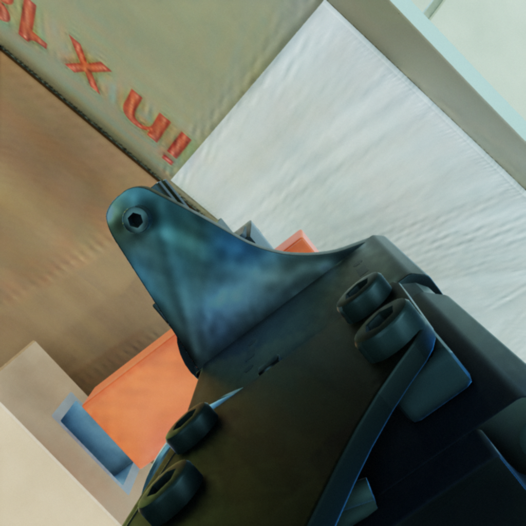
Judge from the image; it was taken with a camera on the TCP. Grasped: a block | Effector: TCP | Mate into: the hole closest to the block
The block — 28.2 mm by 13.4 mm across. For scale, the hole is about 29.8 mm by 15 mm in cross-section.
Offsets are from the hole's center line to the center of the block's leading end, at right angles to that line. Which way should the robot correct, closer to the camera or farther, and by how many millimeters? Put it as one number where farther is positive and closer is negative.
+4 mm
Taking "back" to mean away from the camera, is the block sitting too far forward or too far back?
too far forward
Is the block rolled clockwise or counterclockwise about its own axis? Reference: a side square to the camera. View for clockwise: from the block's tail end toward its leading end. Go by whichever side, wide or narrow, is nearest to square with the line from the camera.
Counterclockwise
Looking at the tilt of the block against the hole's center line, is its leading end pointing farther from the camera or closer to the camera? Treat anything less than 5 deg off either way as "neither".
neither
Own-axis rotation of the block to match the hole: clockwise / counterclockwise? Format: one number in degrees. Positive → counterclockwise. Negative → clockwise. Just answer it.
-0.7
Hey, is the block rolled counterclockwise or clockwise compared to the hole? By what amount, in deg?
0.7 deg counterclockwise
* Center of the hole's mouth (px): (98, 441)
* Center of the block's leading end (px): (116, 428)
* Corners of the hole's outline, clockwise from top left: (75, 400), (133, 461), (122, 485), (60, 420)
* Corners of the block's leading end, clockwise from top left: (93, 387), (149, 448), (140, 470), (80, 406)
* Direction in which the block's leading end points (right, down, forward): [-0.78, 0.60, 0.17]
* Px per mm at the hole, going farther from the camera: 1.7
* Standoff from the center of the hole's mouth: 11 mm
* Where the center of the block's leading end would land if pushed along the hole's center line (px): (93, 446)
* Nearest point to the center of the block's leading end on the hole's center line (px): (121, 423)
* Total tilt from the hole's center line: 1.6 deg
